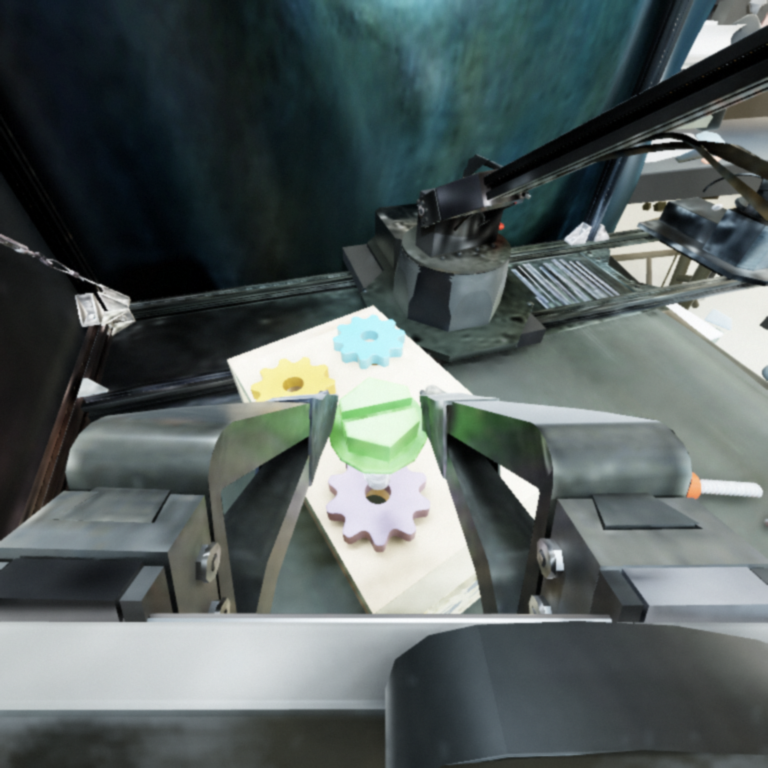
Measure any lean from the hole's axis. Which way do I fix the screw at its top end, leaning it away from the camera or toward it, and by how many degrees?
Away from the camera, 9°

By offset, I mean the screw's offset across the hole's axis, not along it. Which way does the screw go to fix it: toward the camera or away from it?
Away from the camera, 7.0 mm.

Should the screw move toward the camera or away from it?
away

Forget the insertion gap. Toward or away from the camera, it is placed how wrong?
Too much toward the camera
